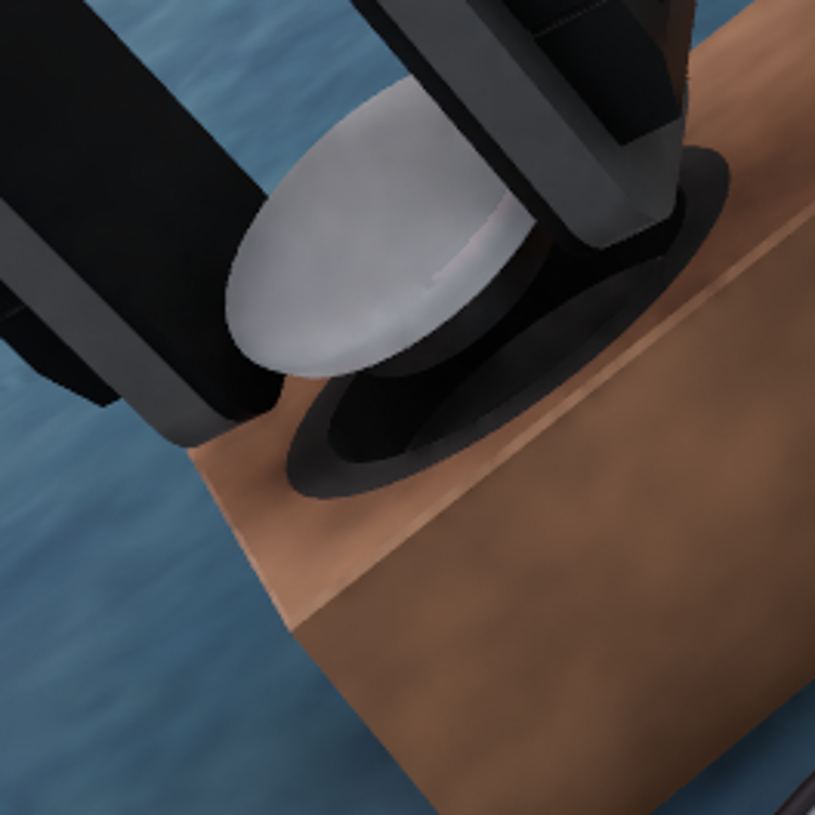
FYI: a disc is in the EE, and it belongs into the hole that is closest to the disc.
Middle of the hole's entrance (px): [505, 316]
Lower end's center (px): [452, 275]
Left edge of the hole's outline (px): [329, 449]
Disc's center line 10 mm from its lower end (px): [369, 187]
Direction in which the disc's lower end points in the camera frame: [0.55, 0.65, 0.52]
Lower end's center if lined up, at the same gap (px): [464, 261]
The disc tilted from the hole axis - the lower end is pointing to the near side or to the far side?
Far side
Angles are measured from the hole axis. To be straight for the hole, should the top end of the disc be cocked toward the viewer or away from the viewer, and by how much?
Away from the viewer, 12°
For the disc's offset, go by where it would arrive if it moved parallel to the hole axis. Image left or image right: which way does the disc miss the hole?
Image left
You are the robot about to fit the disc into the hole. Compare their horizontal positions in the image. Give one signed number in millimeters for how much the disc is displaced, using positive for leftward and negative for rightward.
+1.3 mm
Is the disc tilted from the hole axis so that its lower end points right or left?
Right
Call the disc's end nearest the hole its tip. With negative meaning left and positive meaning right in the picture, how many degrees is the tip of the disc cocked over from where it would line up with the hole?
5°
